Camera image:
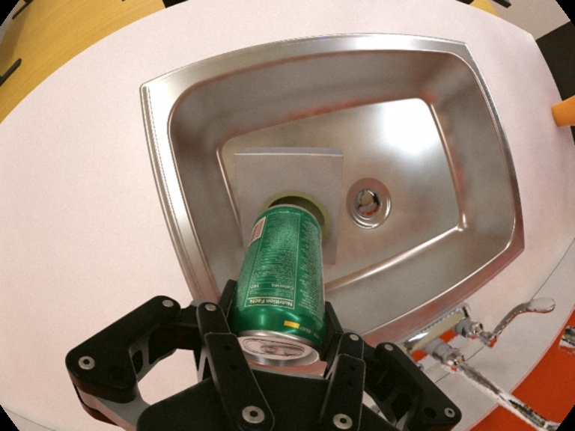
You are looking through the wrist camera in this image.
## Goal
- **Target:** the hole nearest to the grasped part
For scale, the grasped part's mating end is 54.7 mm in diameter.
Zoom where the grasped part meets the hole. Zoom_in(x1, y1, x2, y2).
zoom_in(120, 101, 450, 431)
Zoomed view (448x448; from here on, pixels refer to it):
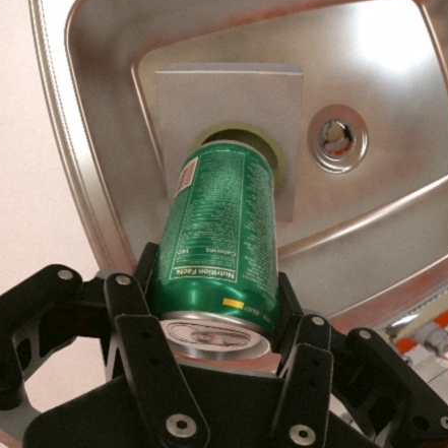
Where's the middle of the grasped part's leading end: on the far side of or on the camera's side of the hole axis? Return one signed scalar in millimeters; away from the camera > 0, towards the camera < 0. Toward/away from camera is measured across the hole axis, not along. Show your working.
Leading end at (227, 175), hole at (236, 168)
Gap along the axis ≈ 33.5 mm
Pushed straight in, it lands at (236, 152)
Its miss has a component of 15.7 px towards the camera
Scale that way ≈ 1.28 px/mm
Offset = 15.7 / 1.28 = 12.3 mm
Final answer: -12.3
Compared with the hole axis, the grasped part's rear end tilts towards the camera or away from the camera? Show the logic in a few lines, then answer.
If it were straight, the grasped part would be seen about 30° from end-on
It's seen about 41° from end-on
Its rear end leans 41 - 30 = 11° away from the camera, so its leading end points towards the camera
Final answer: away
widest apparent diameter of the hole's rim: 85 px
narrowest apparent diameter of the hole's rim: 75 px
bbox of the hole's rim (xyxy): [194, 128, 278, 204]
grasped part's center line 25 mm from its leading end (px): (223, 205)
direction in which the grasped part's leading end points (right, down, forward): [0.08, -0.60, 0.80]
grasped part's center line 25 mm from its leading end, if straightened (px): (219, 197)
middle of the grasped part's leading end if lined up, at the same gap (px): (227, 193)
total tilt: 13°
